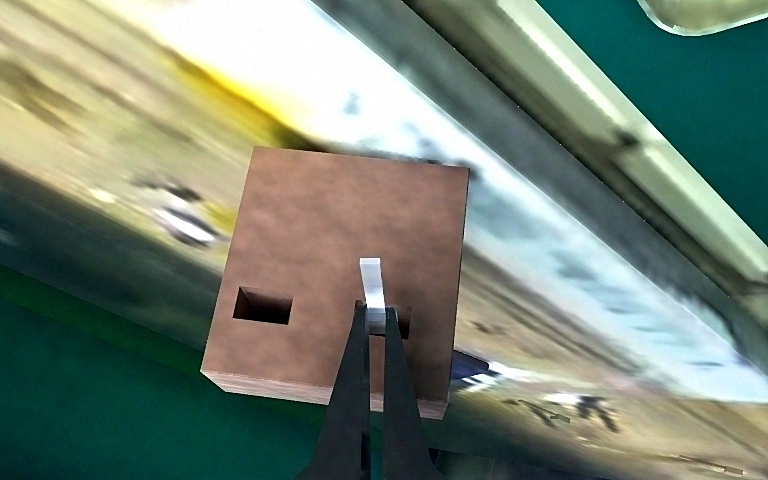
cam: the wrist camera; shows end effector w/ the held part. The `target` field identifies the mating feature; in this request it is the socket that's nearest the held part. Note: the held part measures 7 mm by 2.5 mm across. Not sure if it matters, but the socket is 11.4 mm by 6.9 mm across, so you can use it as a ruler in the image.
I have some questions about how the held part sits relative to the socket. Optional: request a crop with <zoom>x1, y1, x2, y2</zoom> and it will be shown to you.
<zoom>290, 250, 430, 390</zoom>
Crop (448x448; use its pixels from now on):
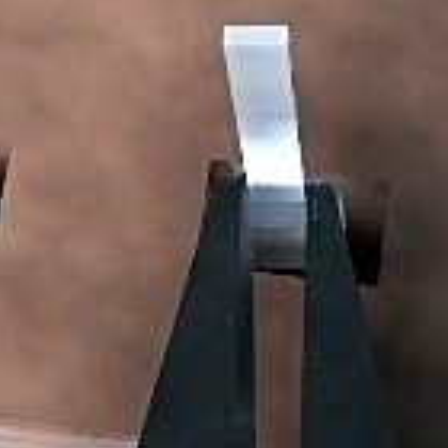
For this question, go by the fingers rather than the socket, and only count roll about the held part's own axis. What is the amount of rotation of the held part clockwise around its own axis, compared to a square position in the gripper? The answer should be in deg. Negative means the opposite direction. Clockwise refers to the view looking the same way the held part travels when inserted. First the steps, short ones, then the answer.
Across its leading end, its midline runs from [224, 247] to [344, 247]
Square in the fingers, that would run from [224, 248] to [344, 246]
So it's rolled about 1° clockwise
=> +1
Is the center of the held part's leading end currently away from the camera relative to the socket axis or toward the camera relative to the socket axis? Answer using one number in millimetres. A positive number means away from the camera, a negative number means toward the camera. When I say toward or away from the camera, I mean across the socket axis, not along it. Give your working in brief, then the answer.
Leading end at [284, 247], socket at [293, 222]
Gap along the axis ≈ 7.4 mm
Pushed straight in, it lands at [287, 280]
Its miss has a component of 57.8 px toward the camera
Scale that way ≈ 15.69 px/mm
Offset = 57.8 / 15.69 = 3.7 mm
=> -3.7
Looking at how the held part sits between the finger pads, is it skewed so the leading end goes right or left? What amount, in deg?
left, 1°
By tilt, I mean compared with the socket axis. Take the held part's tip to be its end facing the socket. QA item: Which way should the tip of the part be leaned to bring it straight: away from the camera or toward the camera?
The tip should be leaned 3° away from the camera.
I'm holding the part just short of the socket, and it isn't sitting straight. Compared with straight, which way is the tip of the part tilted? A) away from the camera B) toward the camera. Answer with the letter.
B
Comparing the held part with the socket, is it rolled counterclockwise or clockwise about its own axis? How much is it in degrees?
counterclockwise, 7°
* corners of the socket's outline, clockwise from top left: [210, 159], [390, 180], [377, 286], [194, 264]
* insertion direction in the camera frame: [0.02, 0.40, 0.92]
